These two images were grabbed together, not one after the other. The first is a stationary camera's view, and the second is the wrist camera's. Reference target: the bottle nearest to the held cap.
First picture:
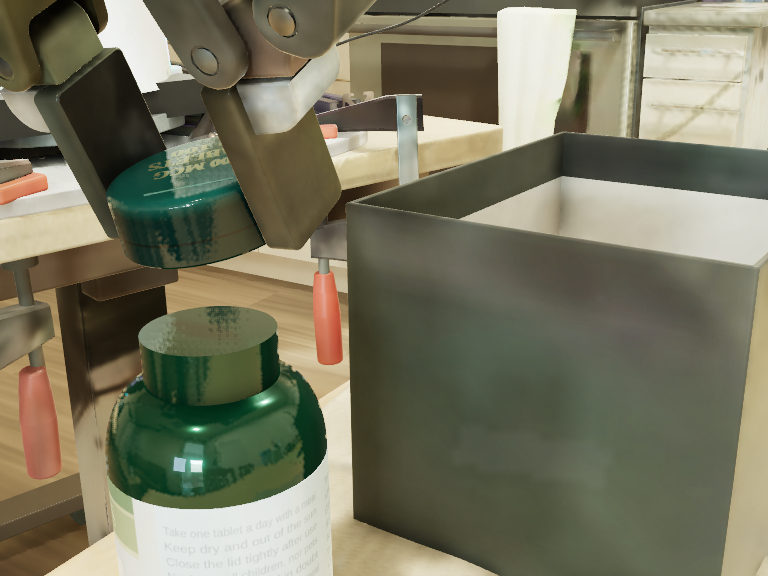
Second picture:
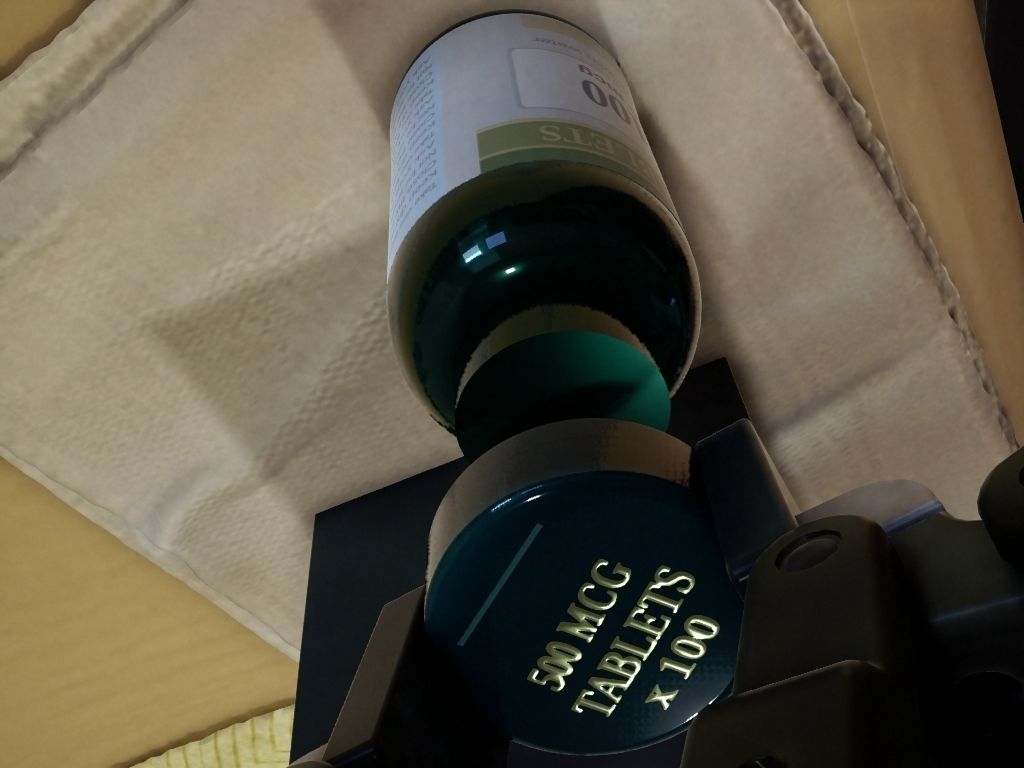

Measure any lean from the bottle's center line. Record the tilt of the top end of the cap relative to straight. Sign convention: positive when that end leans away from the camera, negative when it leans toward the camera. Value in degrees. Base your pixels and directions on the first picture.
-6.5°
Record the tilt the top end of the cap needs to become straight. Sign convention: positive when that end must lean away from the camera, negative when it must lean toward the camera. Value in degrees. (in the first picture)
6.5°
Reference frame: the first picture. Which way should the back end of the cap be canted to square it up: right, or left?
It should be canted right.
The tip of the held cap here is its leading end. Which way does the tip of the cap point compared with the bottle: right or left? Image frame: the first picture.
Right
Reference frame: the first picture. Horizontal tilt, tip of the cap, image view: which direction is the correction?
Left
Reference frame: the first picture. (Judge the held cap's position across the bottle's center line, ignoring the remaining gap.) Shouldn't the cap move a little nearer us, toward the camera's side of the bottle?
Yes
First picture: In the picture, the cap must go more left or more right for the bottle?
More left
